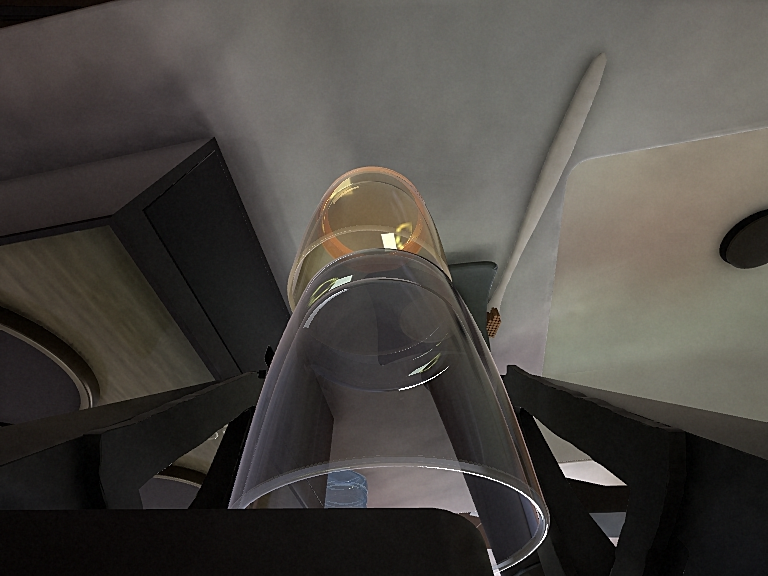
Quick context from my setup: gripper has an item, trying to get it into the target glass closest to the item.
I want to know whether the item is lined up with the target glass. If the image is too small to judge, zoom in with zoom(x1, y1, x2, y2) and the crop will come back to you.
zoom(150, 40, 620, 510)
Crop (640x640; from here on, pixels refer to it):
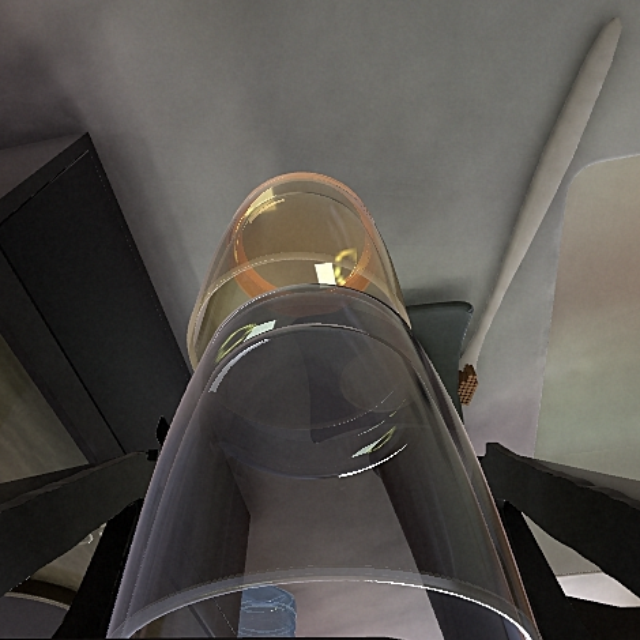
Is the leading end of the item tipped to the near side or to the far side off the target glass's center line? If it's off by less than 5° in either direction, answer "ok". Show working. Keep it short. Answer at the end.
Leading end at (313, 373)
50 mm back along its center line: (318, 528)
If it were straight, that would be at (314, 530)
The difference has a component of 2.2 px to the near side
At about 2.69 px/mm, that's 2.2 / 2.69 = 0.8 mm
Its back end leans asin(0.8 / 50) = 1° that way, so its leading end points to the far side
So: ok
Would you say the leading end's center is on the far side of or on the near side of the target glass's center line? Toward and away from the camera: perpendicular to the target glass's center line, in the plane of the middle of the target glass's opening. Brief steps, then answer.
Leading end at (313, 373), target glass at (300, 354)
Gap along the axis ≈ 14.6 mm
Pushed straight in, it lands at (313, 342)
Its miss has a component of 11.4 px to the near side
Scale that way ≈ 2.48 px/mm
Offset = 11.4 / 2.48 = 4.6 mm
So: near side
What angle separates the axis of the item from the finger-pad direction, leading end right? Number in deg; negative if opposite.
-2
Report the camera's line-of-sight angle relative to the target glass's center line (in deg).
39°
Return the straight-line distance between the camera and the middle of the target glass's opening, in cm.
15.9 cm
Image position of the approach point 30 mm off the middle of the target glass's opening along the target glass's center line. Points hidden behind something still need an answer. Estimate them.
(298, 423)
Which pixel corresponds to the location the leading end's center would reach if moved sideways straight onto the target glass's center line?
(299, 385)
